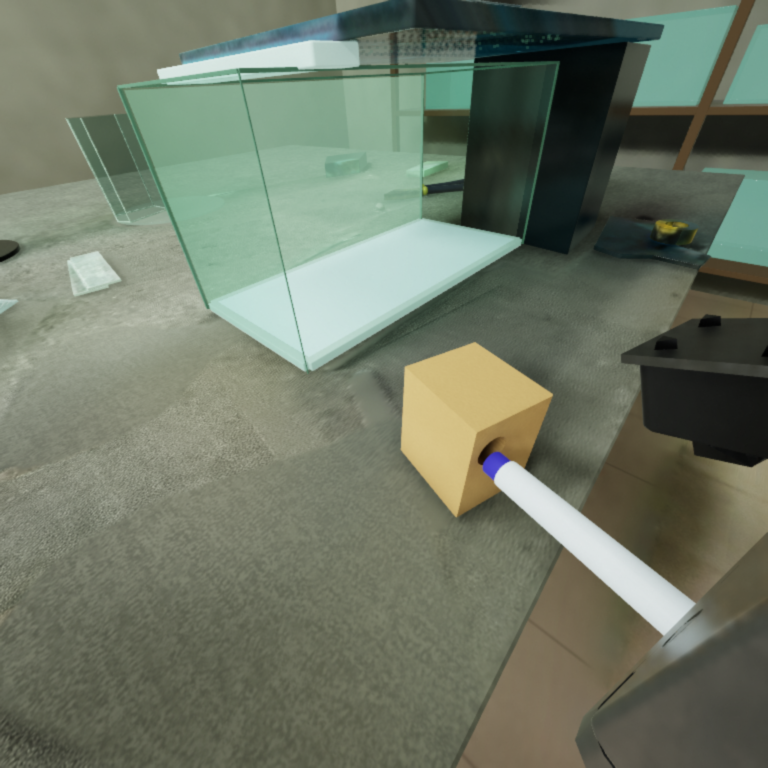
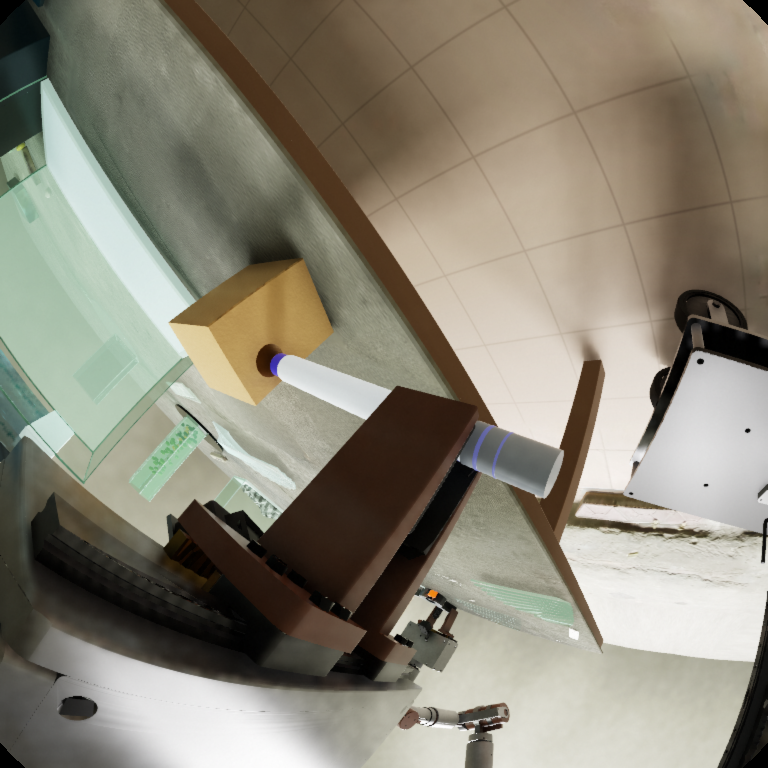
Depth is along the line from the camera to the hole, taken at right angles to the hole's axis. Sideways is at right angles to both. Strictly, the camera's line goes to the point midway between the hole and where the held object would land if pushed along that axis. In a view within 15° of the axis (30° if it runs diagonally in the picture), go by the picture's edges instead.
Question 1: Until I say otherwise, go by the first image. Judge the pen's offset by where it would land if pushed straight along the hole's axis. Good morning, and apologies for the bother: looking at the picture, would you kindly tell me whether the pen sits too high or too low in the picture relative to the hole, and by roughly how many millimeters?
Too low, by 4 mm
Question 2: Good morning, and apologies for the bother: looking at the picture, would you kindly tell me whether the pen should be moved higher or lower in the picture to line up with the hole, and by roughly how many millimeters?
Higher, by 4 mm
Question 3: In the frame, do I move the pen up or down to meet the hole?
up
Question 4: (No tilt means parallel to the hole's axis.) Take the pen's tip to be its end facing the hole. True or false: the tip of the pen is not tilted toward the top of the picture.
True
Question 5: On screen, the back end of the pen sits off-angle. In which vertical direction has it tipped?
Up
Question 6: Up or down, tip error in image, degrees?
Down 3°
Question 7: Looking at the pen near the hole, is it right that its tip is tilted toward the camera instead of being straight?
No
